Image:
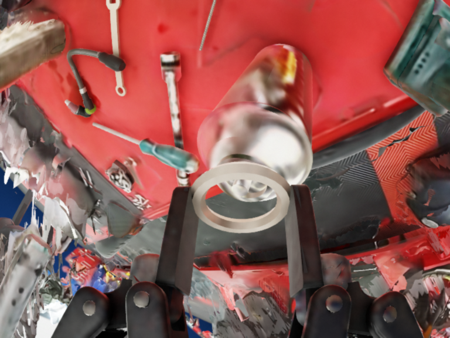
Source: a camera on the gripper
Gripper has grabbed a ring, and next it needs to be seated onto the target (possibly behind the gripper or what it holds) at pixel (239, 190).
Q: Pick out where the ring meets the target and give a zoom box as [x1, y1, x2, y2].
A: [170, 130, 320, 280]
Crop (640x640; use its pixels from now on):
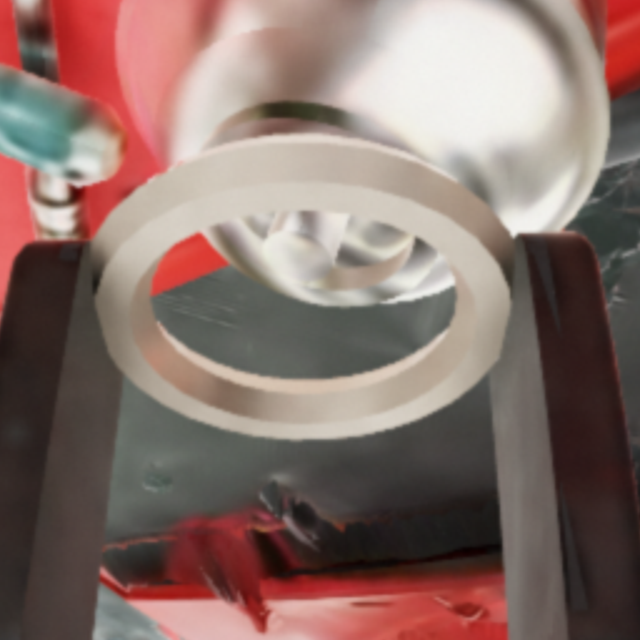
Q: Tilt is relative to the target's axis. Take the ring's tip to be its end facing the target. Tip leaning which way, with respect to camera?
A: Away from the camera.
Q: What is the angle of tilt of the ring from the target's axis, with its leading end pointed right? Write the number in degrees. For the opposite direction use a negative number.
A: -15
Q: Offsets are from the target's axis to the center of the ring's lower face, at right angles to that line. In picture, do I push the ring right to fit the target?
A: No
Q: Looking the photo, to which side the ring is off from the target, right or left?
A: Right
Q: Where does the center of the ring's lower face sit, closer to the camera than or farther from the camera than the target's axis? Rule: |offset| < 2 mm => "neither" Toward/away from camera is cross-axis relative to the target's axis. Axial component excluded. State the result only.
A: Closer
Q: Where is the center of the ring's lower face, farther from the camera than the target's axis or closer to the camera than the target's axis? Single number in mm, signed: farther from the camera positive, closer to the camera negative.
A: -10.3
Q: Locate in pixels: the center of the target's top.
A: [297, 256]
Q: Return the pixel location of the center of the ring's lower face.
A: [303, 285]
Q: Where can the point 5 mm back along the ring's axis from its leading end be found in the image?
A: [303, 327]
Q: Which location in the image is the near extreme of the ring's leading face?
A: [358, 130]
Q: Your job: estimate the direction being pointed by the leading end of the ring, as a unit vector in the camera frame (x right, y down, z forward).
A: [0.06, -0.68, 0.73]
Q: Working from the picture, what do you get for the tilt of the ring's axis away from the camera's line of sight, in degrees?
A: 50°
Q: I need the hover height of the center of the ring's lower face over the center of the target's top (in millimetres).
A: 11.5 mm
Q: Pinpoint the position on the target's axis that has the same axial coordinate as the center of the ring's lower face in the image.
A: [266, 337]
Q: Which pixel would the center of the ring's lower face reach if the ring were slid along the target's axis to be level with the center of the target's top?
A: [334, 202]
